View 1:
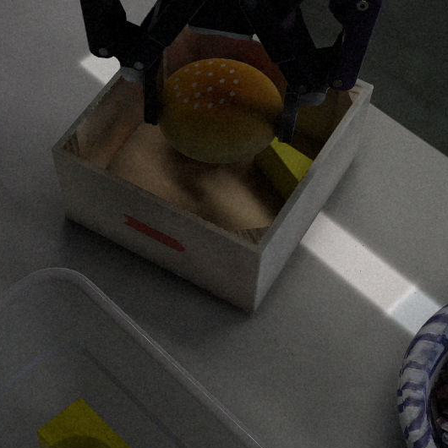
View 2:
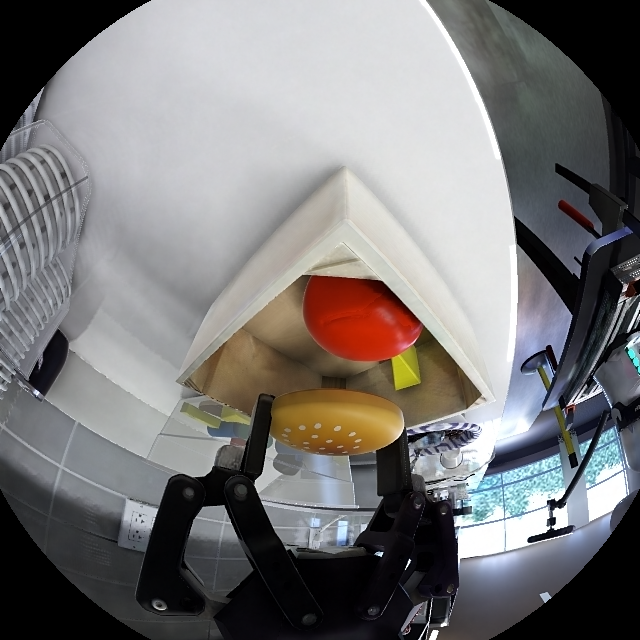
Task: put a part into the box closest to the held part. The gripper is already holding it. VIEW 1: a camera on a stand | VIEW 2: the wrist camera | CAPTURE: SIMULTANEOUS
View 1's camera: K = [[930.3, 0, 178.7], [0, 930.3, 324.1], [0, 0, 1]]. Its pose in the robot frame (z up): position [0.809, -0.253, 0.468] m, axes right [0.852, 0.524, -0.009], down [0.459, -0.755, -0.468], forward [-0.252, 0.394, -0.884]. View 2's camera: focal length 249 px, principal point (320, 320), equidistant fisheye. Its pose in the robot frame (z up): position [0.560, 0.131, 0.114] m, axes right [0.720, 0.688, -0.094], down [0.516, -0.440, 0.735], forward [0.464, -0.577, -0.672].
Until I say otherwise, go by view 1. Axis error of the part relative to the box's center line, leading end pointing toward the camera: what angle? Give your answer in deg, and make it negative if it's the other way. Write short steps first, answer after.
If it were straight, the part would be seen about 41° from end-on
It's seen about 42° from end-on
Its rear end leans 42 - 41 = 1° away from the camera, so its leading end points toward the camera
Answer: +1
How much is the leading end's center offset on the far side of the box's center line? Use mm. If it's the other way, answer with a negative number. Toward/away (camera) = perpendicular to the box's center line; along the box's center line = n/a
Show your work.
View 1: leading end at (219, 116), box at (214, 117)
View 2: leading end at (334, 417), box at (333, 402)
Let g be the gap along the axis, d the offset away from view 1's camera, and s the offset to the right in view 1
s ≈ 2.4 mm
In view 1 it looks 0.5 mm out along the axis: 0.65 g + 0.76 d = 0.5
In view 2 it looks 7.6 mm out along the axis: 0.92 g - 0.39 d + 0.11 s = 7.6
Solving: g = 6.1 mm, d = -4.5 mm
Answer: -4.5
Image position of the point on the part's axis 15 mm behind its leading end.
(220, 97)
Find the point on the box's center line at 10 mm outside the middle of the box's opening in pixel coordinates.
(215, 104)
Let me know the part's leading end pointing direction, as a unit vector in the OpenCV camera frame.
[0.00, 0.49, 0.87]
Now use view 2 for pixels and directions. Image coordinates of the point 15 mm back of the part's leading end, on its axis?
(332, 445)
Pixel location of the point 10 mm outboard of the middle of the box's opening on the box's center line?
(332, 421)
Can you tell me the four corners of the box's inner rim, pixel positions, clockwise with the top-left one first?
(181, 382), (342, 241), (487, 401), (330, 444)
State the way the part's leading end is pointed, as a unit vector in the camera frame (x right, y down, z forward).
[0.08, -0.72, 0.69]
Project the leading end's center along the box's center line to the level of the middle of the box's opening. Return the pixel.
(335, 406)
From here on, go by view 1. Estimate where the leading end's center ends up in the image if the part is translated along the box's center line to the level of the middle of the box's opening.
(218, 123)
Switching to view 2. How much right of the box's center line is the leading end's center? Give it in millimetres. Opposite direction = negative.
+1.0
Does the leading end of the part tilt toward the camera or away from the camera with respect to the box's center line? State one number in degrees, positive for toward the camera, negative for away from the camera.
-1
